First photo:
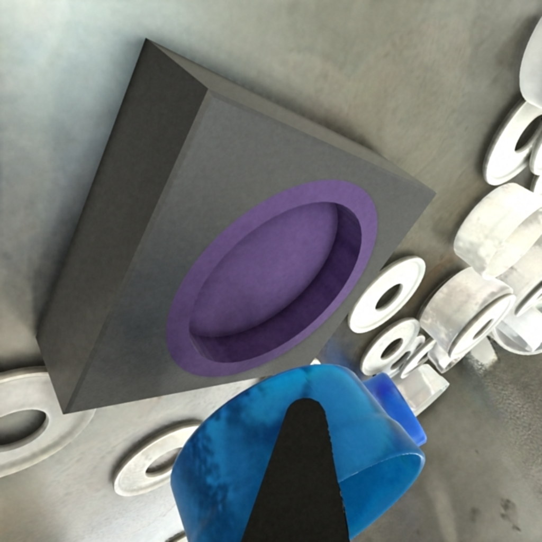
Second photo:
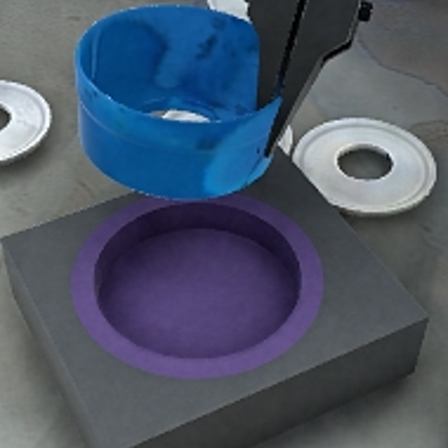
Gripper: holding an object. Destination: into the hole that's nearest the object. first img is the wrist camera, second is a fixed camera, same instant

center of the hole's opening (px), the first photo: [282, 290]
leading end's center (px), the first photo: [268, 430]
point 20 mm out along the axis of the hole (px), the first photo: [324, 337]
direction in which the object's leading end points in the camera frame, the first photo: [-0.46, -0.61, 0.64]
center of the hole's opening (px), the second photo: [197, 274]
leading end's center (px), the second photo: [176, 141]
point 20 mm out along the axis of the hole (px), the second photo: [196, 226]
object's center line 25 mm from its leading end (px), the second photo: [184, 68]
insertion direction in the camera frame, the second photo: [0.02, 0.68, 0.74]
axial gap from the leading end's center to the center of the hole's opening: 26 mm
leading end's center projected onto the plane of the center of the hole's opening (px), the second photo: [179, 206]
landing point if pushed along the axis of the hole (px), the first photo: [221, 359]
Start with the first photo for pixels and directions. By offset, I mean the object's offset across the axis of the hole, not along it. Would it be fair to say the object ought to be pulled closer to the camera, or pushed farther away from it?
pulled
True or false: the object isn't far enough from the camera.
False
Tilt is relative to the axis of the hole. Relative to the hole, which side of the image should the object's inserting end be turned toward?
Left
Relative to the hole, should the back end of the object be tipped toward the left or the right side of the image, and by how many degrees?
Toward the right side, 4 degrees
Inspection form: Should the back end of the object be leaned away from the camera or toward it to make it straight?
The back end should be leaned 6° away from the camera.
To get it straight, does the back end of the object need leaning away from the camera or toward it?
Away from the camera
